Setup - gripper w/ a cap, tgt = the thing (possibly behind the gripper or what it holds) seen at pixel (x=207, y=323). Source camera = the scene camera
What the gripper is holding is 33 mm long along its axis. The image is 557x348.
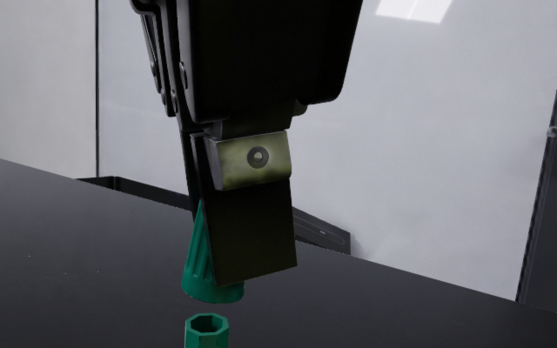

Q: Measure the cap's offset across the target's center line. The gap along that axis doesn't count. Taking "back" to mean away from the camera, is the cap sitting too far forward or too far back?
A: too far forward
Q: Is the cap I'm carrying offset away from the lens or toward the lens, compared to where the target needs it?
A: It's offset toward the lens.
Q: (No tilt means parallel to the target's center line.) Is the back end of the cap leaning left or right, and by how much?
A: Right, 8°
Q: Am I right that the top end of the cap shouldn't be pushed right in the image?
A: Yes
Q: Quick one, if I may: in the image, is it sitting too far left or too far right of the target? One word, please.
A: right
